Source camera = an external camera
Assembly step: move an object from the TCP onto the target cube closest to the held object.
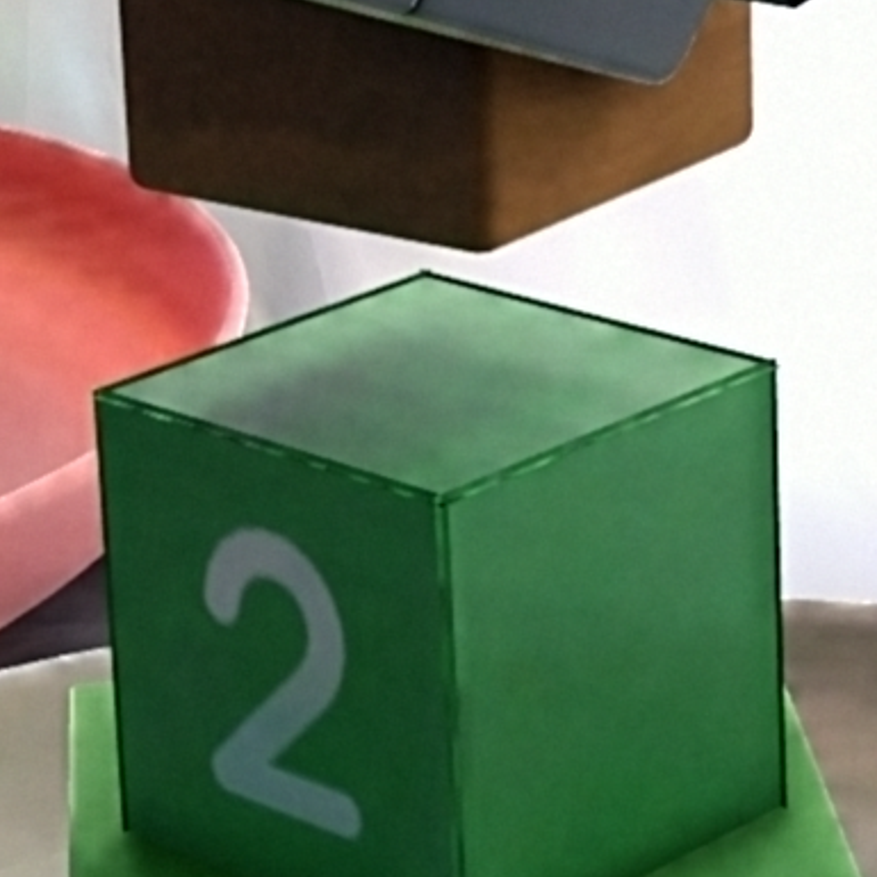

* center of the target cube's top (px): (432, 379)
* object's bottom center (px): (442, 168)
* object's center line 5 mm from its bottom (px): (439, 92)
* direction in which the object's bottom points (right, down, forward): [0.06, 0.95, 0.31]
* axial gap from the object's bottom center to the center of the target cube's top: 11 mm
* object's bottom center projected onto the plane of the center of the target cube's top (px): (450, 333)
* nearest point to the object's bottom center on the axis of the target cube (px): (425, 210)
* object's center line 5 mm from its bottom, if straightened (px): (439, 92)
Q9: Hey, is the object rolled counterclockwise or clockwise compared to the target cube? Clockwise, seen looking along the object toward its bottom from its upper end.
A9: counterclockwise
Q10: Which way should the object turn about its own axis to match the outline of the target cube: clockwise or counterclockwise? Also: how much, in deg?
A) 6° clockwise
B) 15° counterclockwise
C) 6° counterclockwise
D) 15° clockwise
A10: A
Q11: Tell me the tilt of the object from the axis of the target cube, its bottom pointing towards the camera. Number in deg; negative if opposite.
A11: 0
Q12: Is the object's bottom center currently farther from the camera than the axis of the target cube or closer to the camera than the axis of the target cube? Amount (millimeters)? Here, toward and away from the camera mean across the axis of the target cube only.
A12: farther, 9 mm
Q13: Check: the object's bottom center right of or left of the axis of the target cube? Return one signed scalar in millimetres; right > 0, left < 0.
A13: 1
